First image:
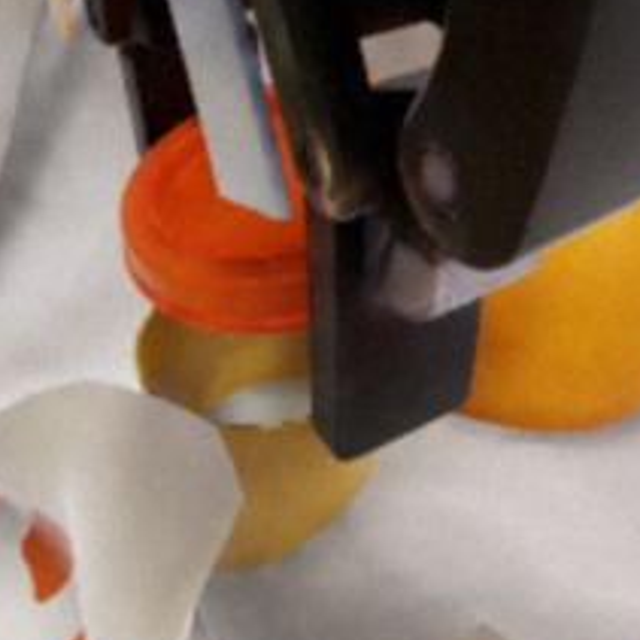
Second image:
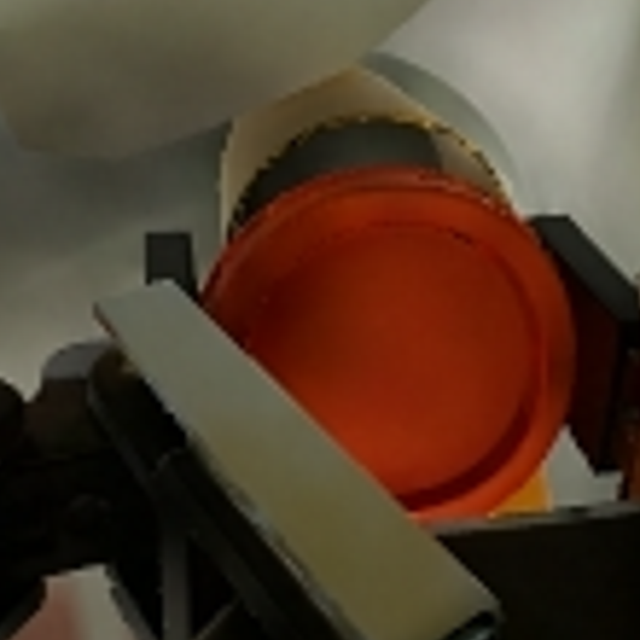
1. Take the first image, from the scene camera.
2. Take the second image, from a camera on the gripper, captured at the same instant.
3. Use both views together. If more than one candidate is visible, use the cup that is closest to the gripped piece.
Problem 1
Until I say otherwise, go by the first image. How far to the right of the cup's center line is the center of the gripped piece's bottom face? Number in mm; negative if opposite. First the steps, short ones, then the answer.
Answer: Leading end at (295, 206), cup at (268, 327)
Gap along the axis ≈ 22.3 mm
Pushed straight on, it lands at (311, 327)
Its miss has a component of 42.6 px to the right
Scale that way ≈ 6.23 px/mm
Offset = 42.6 / 6.23 = 6.8 mm
Answer: 6.8
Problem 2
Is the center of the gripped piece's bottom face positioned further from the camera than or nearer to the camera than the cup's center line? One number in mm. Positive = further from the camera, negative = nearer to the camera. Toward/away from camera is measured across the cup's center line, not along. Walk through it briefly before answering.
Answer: The first image: leading end at (295, 206), cup at (268, 327)
The second image: leading end at (383, 357), cup at (374, 258)
Let g be the gap along the axis, d the offset away from the first image's camera, and s the offset to the right in the first image
s ≈ 6.8 mm
In the first image it looks 16.6 mm out along the axis: 0.8 g + 0.6 d - 0.02 s = 16.6
In the second image it looks -6.7 mm across the axis (right is positive): 0.51 d - 0.86 s = -6.7
Solving: g = 22.2 mm, d = -1.7 mm
Answer: -1.7
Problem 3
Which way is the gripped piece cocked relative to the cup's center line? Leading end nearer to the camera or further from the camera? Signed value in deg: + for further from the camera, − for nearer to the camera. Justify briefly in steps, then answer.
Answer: If it were straight, the gripped piece would be seen about 61° from end-on
It's seen about 56° from end-on
Its rear end leans 61 - 56 = 5° nearer to the camera, so its leading end points further from the camera
Answer: 5
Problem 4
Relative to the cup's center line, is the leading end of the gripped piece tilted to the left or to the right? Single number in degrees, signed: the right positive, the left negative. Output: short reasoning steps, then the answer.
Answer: Leading end at (295, 206)
10 mm back along its center line: (278, 148)
If it were straight, that would be at (285, 144)
The difference has a component of 7.5 px to the left
At about 7.14 px/mm, that's 7.5 / 7.14 = 1.1 mm
Its rear end leans asin(1.1 / 10) = 6° that way, so its leading end points to the right
Answer: 6
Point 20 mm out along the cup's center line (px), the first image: (250, 221)
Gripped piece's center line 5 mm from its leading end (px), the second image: (392, 369)
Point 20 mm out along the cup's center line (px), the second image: (412, 310)
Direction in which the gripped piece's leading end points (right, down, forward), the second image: [-0.04, -0.14, 0.99]
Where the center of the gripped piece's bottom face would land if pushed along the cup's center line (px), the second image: (345, 294)
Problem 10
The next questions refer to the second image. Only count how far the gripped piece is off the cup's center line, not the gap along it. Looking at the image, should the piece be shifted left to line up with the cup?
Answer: No
